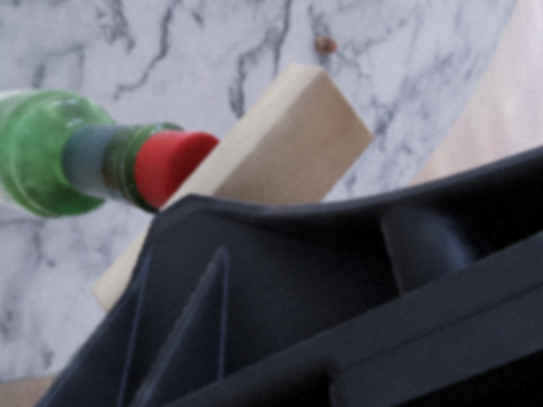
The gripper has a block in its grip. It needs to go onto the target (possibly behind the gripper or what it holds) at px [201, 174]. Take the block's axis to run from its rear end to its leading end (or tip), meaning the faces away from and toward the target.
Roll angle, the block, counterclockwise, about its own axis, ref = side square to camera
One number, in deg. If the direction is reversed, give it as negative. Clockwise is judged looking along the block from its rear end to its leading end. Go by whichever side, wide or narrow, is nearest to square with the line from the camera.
-12
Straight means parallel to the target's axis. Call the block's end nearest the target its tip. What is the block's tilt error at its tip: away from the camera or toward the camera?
The tip is off by 11° away from the camera.
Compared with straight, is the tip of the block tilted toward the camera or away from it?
The tip is tilted 11° away from the camera.
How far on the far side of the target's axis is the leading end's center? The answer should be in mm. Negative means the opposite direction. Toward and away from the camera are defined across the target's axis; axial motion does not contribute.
-1
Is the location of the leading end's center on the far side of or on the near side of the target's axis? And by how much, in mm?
1 mm to the near side
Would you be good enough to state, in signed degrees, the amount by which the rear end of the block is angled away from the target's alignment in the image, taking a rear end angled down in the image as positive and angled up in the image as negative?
+10°
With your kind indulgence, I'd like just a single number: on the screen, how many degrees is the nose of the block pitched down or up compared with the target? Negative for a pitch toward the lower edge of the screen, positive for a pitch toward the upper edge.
+10°
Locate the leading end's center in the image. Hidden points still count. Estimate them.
(222, 204)
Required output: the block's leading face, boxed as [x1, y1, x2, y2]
[88, 61, 341, 341]
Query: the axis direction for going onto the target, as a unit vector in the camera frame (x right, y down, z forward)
[-0.63, -0.14, 0.77]
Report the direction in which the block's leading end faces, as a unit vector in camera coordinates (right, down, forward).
[-0.44, -0.29, 0.85]
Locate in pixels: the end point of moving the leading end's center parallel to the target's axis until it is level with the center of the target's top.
(195, 199)
